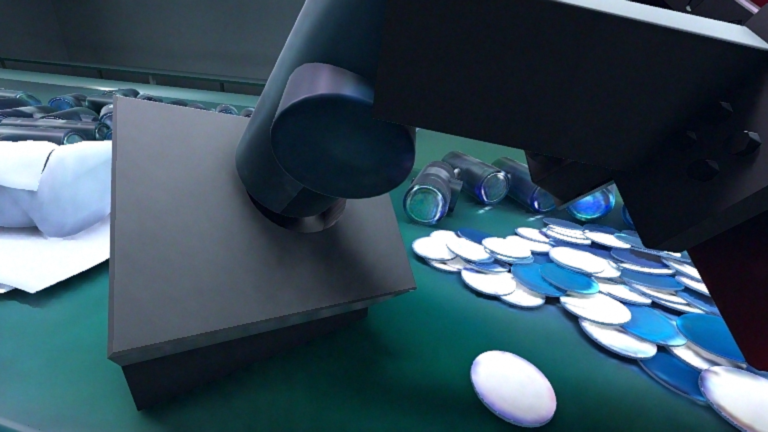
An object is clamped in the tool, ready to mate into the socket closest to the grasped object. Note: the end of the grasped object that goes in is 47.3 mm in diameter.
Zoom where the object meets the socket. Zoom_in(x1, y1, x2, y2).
zoom_in(170, 30, 420, 280)
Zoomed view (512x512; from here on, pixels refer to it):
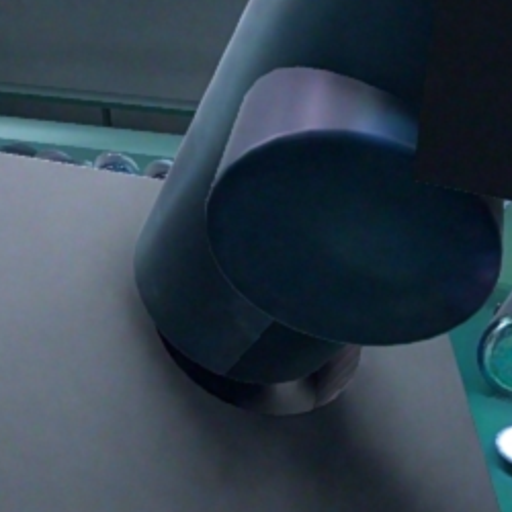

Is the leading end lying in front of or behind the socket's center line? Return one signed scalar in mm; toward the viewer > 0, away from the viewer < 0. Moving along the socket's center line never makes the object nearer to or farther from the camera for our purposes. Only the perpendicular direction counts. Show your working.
Leading end at (246, 288), socket at (266, 315)
Gap along the axis ≈ 3.1 mm
Pushed straight in, it lands at (242, 296)
Its miss has a component of 2.8 px away from the viewer
Scale that way ≈ 3.56 px/mm
Offset = 2.8 / 3.56 = 0.8 mm
Answer: -0.8

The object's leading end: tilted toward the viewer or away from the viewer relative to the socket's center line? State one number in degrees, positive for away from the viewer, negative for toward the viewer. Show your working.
Leading end at (246, 288)
50 mm back along its center line: (363, 139)
If it were straight, that would be at (347, 131)
The difference has a component of 4.7 px away from the viewer
At about 3.71 px/mm, that's 4.7 / 3.71 = 1.3 mm
Its tail end leans asin(1.3 / 50) = 1° that way, so its leading end points toward the viewer
Answer: -1

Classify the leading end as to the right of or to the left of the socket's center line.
left

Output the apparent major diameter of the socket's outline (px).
224 px

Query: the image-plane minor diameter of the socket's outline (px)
174 px

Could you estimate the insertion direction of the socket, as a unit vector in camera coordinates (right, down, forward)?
[-0.55, 0.41, 0.73]

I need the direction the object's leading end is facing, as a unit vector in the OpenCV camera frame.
[-0.60, 0.39, 0.70]

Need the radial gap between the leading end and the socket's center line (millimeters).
6.7 mm
